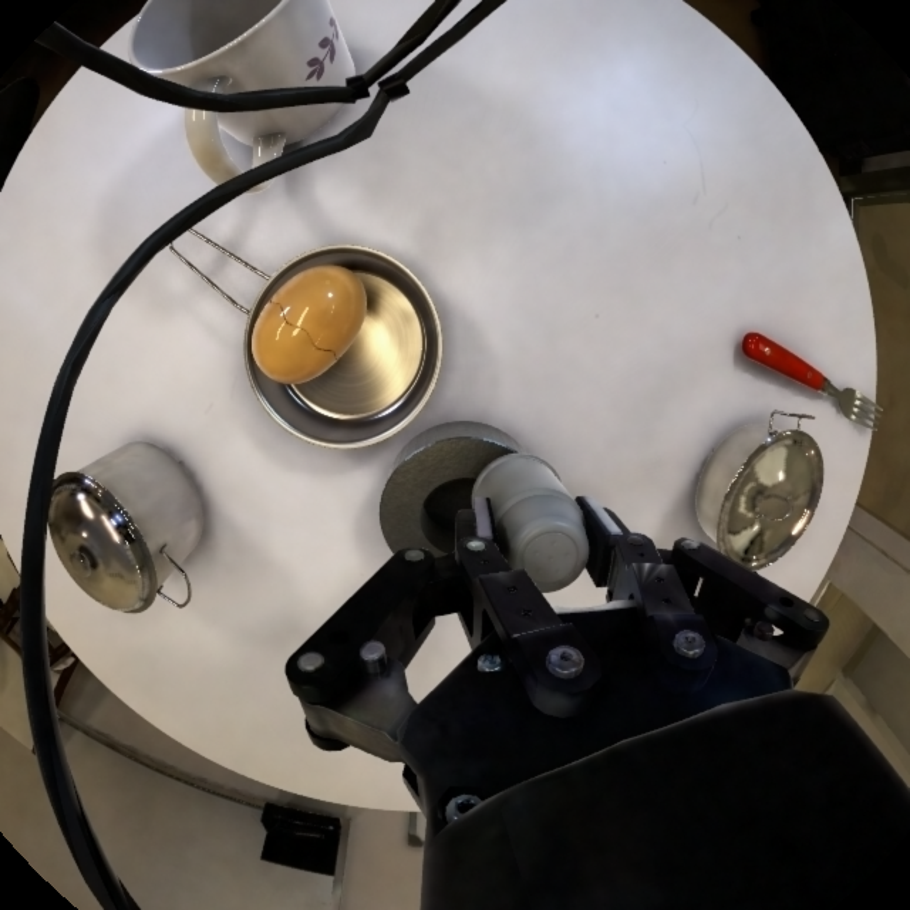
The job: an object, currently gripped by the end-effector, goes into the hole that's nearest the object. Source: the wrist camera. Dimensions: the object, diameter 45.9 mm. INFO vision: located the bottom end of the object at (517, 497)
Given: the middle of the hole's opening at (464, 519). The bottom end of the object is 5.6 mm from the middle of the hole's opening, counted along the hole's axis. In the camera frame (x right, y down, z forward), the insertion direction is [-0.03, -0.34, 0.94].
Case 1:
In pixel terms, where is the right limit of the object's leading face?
(561, 487)
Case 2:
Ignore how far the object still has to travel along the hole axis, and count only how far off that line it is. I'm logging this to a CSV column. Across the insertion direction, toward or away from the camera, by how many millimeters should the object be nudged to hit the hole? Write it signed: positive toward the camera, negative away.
-8.1
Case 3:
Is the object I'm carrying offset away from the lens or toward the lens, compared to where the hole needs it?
It's offset toward the lens.
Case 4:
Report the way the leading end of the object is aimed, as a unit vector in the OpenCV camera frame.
[-0.01, -0.18, 0.98]
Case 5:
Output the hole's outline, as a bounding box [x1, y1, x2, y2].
[419, 477, 509, 556]
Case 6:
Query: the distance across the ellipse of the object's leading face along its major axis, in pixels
92
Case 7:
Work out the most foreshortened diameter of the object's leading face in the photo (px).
86
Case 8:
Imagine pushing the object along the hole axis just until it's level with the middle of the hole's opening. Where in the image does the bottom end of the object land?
(515, 493)
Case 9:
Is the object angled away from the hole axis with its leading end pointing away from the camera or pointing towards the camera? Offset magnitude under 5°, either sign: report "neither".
away
